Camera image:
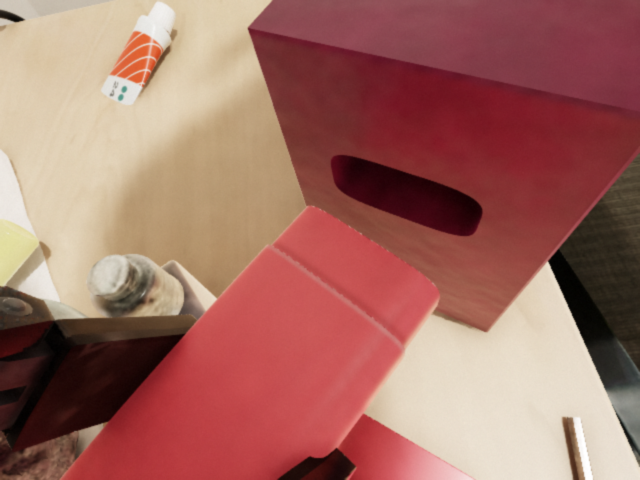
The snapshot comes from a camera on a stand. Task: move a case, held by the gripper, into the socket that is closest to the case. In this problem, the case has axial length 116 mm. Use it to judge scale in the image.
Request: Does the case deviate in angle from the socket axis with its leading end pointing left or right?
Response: right

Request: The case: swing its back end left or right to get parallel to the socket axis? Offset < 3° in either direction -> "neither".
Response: right

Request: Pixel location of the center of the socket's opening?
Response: (400,195)

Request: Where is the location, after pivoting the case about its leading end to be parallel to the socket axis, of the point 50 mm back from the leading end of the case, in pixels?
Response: (263,451)

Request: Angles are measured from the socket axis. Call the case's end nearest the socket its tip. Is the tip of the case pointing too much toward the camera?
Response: Yes

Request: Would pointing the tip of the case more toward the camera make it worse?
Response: Yes

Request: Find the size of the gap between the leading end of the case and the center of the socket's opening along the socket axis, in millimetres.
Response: 19.7 mm

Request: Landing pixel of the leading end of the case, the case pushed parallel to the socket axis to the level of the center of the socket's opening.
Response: (400,195)

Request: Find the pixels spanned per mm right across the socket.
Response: 3.7

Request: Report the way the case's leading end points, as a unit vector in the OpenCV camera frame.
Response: [0.64, -0.72, 0.27]

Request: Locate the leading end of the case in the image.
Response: (368,254)

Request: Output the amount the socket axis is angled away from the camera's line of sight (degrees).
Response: 58°

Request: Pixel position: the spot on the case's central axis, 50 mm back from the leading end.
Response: (230,422)

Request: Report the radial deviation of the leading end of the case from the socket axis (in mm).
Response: 0.1 mm
